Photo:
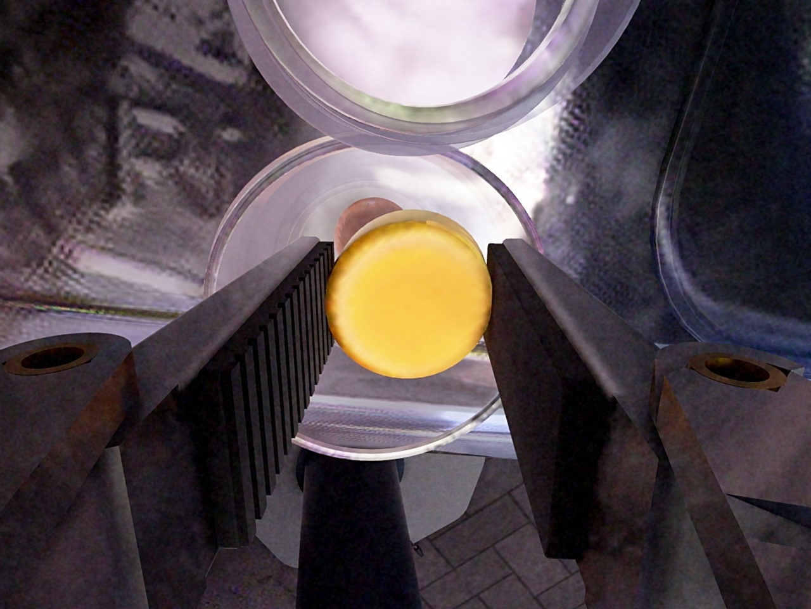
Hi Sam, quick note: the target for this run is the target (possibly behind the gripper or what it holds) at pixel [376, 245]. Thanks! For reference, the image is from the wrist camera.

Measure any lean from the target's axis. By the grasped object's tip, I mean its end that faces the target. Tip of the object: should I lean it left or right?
Left.
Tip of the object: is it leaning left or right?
Right.
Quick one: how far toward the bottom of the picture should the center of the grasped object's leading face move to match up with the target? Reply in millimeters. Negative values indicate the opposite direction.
2.8
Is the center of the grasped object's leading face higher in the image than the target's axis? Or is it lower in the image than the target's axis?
Higher
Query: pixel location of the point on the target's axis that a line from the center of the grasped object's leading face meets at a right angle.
[393, 296]
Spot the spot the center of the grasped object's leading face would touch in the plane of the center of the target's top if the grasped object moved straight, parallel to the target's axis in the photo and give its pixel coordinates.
[387, 235]
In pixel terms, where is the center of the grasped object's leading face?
[410, 283]
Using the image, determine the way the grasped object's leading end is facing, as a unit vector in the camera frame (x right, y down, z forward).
[0.01, -0.34, 0.94]
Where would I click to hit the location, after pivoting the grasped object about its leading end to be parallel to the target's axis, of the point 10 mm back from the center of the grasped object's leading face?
[417, 299]
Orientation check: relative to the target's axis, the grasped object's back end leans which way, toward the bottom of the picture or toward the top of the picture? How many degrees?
0.1° down
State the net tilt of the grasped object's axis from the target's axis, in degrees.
8.4
